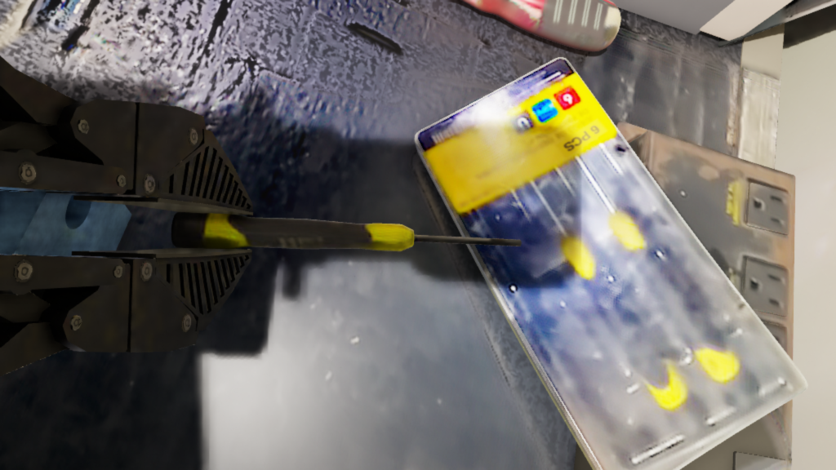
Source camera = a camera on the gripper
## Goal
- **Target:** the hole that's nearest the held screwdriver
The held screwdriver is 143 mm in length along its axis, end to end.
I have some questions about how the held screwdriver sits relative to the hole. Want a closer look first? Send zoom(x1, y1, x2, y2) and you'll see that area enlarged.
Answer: zoom(0, 30, 330, 360)
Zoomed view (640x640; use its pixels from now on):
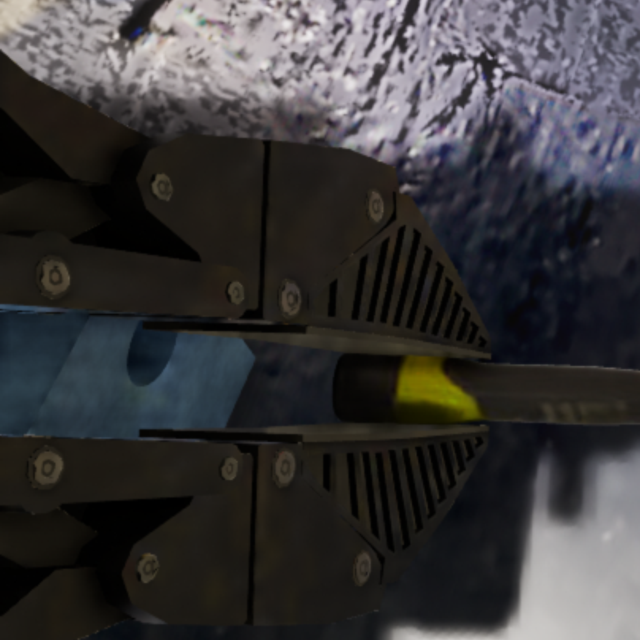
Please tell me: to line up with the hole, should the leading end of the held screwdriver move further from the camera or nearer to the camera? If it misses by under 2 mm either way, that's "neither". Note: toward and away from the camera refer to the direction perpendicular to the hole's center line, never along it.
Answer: neither
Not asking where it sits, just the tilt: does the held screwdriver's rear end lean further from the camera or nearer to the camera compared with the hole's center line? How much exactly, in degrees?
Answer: 1° nearer
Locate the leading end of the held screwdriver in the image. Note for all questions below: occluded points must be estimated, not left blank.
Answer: x=342, y=386
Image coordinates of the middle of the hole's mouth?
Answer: x=153, y=343
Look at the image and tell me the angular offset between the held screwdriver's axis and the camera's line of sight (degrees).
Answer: 73
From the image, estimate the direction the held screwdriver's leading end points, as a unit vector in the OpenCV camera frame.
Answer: [-0.99, -0.04, -0.16]
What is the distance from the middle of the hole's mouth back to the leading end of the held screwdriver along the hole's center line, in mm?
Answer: 36
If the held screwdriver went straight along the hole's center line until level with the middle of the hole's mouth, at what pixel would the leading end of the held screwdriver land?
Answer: x=153, y=341
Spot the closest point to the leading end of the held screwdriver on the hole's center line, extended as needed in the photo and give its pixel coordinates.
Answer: x=342, y=389
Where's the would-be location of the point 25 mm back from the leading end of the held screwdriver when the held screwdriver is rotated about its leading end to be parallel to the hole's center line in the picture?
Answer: x=466, y=416
